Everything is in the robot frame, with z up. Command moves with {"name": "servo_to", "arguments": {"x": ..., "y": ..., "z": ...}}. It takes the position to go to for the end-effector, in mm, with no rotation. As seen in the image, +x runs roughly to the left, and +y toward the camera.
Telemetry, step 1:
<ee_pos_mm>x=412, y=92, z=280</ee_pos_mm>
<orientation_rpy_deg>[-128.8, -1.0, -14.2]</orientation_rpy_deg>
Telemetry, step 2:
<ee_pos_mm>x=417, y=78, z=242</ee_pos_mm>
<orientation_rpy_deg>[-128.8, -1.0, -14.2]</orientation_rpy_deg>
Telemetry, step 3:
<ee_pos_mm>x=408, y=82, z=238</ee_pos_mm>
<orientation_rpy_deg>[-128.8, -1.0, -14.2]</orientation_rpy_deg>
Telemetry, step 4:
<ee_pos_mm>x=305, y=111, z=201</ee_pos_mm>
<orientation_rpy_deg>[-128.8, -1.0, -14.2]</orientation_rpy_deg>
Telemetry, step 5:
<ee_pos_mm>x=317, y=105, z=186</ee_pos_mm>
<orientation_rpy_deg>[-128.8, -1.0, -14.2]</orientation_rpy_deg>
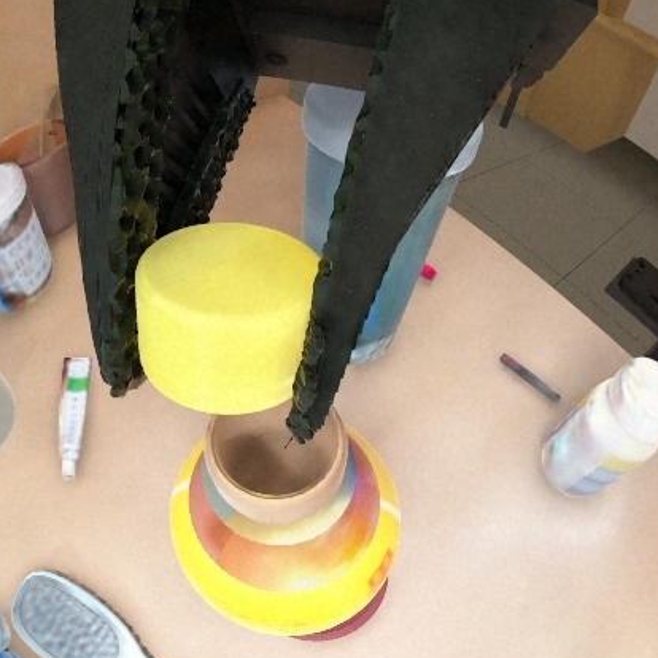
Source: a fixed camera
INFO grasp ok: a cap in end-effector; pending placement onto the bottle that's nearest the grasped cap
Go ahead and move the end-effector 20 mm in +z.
{"name": "servo_to", "arguments": {"x": 317, "y": 105, "z": 206}}
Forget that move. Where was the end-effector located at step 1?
x=412, y=92, z=280
